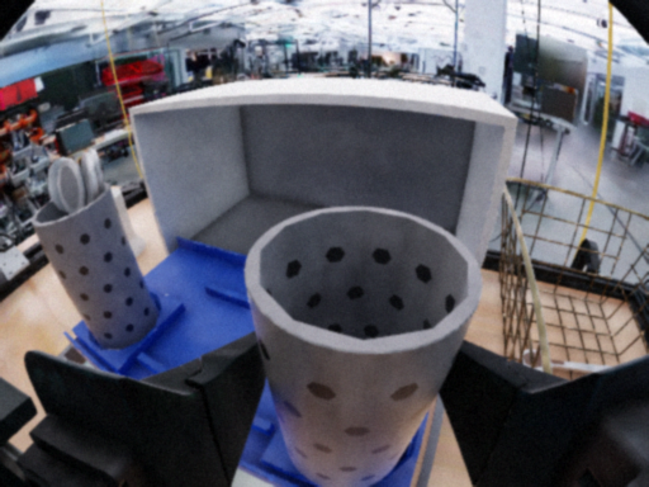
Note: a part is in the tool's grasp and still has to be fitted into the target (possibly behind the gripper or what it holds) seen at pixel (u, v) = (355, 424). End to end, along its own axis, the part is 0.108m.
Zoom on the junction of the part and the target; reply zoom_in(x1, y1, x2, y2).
zoom_in(150, 167, 470, 487)
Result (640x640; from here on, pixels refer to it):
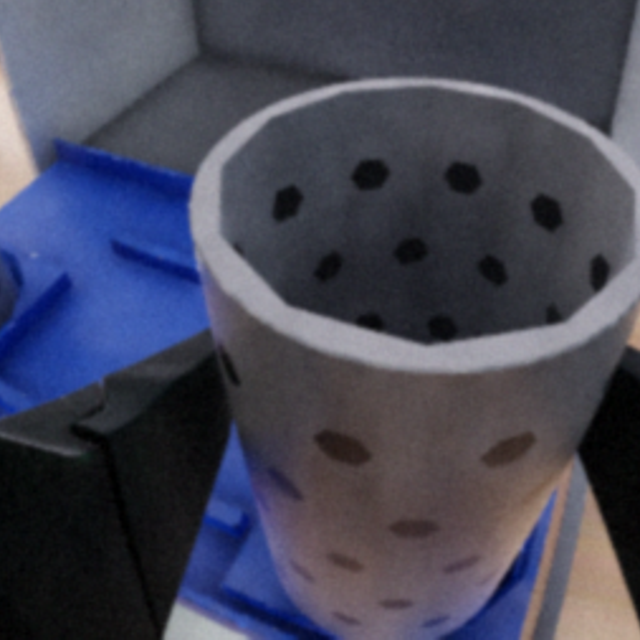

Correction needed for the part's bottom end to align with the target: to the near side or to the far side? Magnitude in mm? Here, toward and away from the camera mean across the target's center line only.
far side, 8.7 mm

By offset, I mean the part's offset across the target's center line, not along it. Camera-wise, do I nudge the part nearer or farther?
farther

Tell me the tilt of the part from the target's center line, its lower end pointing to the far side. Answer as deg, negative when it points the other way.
-1.9

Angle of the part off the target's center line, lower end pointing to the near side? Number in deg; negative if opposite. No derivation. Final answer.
1.9
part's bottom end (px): (390, 538)
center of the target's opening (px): (410, 514)
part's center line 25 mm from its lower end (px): (396, 496)
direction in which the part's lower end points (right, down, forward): [0.00, 0.85, 0.53]
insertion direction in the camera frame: [0.02, 0.83, 0.55]
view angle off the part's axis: 22.5 degrees
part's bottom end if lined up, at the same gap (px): (411, 510)
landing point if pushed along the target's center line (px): (389, 542)
